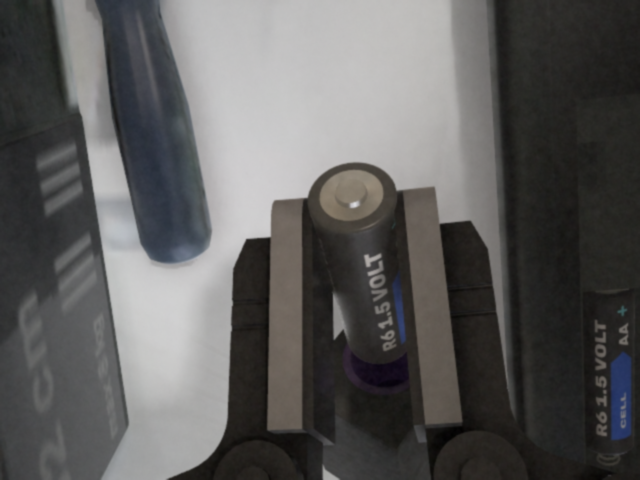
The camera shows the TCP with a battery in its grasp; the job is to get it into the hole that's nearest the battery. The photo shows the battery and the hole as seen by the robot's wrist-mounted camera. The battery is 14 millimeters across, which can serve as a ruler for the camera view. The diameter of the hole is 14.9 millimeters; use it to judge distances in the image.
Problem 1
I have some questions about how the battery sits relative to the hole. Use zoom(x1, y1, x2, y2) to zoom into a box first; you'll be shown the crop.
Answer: zoom(190, 100, 540, 450)
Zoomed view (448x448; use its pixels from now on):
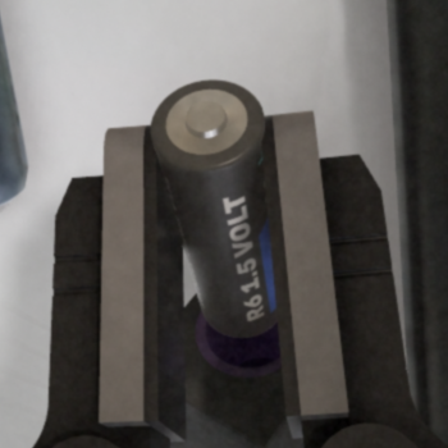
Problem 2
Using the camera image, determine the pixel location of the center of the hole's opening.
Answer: (249,328)
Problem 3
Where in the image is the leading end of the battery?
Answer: (243,300)
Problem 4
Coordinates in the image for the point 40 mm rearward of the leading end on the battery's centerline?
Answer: (214,161)
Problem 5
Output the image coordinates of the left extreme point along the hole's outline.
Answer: (205,336)
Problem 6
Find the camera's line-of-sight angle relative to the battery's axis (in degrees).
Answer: 27°
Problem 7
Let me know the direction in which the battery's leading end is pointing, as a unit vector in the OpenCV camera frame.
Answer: [0.16, 0.56, 0.81]
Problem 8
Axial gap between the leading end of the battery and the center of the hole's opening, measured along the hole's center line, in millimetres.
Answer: 5 mm
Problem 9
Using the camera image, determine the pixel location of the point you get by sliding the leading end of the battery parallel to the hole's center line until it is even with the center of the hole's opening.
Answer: (246,316)
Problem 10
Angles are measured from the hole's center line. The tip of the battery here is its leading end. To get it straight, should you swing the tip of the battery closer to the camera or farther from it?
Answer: closer
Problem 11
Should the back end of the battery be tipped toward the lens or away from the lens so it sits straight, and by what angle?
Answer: Away from the lens, 8°
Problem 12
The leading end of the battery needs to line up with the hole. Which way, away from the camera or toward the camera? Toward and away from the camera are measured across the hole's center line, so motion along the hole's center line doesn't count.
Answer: Toward
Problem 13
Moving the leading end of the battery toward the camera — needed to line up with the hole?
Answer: Yes
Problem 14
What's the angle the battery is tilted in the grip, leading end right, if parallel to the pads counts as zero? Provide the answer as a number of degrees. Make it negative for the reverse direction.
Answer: 0
